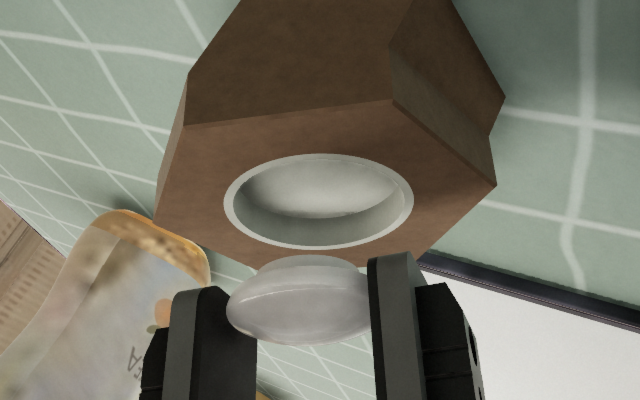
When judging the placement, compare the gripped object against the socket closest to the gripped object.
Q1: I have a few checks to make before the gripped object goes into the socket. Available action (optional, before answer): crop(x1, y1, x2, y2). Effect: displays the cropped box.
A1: crop(120, 10, 510, 400)
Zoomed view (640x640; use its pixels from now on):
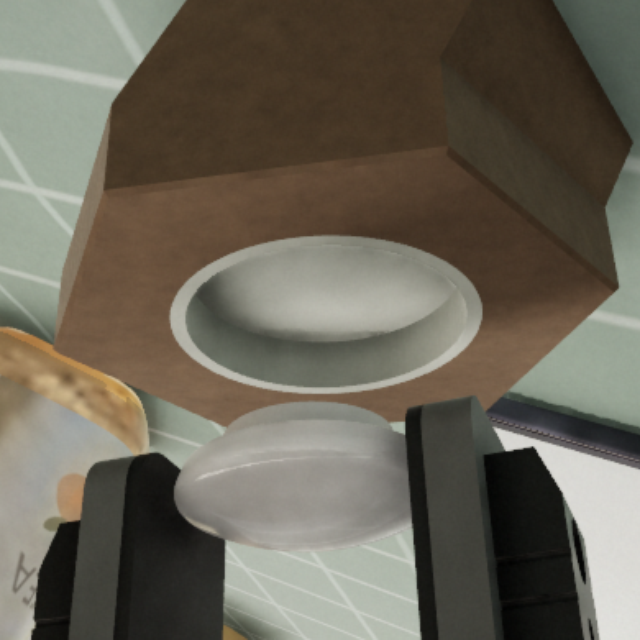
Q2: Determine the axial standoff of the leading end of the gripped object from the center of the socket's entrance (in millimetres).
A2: 16 mm
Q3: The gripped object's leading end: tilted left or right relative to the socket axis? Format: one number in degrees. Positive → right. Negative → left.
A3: -0.5
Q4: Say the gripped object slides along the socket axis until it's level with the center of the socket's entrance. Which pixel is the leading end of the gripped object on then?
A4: (306, 317)
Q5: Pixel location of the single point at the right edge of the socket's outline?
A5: (466, 321)
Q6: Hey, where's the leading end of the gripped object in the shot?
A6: (308, 438)
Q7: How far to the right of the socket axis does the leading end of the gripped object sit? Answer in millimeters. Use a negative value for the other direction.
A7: -2
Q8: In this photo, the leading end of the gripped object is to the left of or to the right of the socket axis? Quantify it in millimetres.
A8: Left, 2 mm
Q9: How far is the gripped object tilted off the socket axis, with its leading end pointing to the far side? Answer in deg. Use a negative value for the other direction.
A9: -0.5
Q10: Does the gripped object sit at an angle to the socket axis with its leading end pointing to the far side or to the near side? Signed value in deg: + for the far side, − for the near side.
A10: -0.5
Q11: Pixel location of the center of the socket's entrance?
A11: (326, 323)
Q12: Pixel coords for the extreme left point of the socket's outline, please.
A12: (186, 326)
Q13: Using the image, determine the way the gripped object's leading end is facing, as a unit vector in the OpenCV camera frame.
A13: [-0.03, -0.86, 0.50]
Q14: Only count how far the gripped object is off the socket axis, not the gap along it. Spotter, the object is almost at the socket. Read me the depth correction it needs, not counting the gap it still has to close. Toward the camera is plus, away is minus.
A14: -2 mm
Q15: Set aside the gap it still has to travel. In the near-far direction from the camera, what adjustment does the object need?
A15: Move it farther from the camera.
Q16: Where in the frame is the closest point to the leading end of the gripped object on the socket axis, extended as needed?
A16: (329, 444)
